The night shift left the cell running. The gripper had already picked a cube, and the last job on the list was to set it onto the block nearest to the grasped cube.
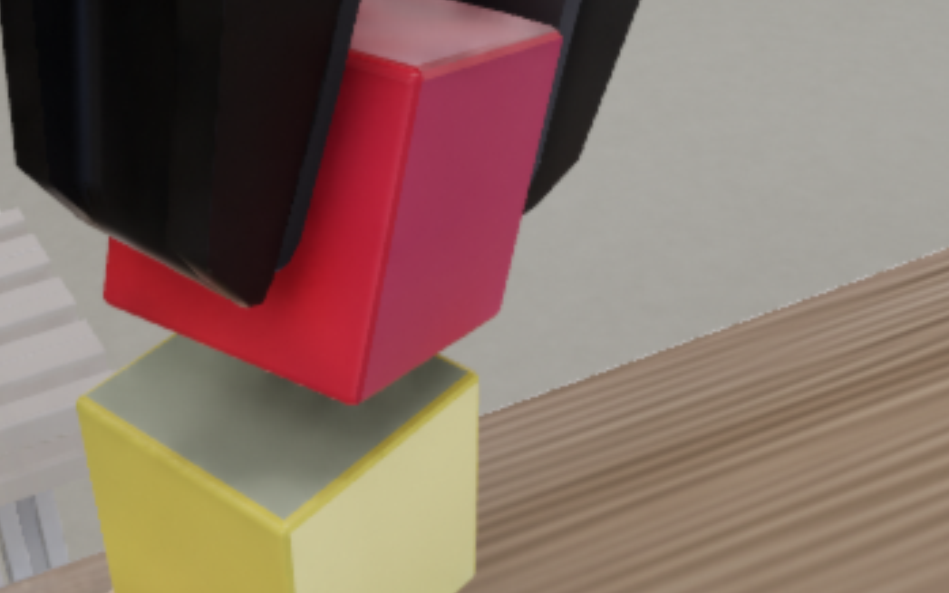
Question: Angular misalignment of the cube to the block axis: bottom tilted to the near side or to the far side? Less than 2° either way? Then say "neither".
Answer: near side
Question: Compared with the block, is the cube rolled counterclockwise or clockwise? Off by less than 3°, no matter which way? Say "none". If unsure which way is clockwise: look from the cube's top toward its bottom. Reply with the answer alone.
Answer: counterclockwise
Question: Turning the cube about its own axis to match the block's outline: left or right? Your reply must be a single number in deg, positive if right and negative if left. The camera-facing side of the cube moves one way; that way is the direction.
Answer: -10
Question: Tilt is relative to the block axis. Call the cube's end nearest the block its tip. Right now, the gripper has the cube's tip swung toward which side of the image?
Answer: Left
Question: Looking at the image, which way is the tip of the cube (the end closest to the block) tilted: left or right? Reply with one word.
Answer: left
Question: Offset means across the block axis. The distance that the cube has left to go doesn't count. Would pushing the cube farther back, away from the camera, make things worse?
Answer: Yes
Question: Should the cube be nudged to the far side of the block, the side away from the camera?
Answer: No
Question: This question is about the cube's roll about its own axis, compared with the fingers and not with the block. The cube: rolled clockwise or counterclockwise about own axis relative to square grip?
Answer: counterclockwise
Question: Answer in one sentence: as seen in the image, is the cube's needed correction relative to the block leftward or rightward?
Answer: Its needed correction is leftward.
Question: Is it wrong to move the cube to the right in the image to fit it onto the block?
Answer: Yes
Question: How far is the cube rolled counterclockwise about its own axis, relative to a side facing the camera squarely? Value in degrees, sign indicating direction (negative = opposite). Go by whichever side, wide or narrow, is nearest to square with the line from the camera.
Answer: -28
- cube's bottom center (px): [306, 311]
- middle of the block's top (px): [274, 383]
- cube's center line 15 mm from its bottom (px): [330, 167]
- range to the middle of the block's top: 14.3 cm
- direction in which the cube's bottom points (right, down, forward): [-0.12, 0.90, 0.42]
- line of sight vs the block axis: 51°
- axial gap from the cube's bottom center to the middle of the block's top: 6.8 mm
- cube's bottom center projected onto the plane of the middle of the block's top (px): [310, 365]
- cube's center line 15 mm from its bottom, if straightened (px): [297, 181]
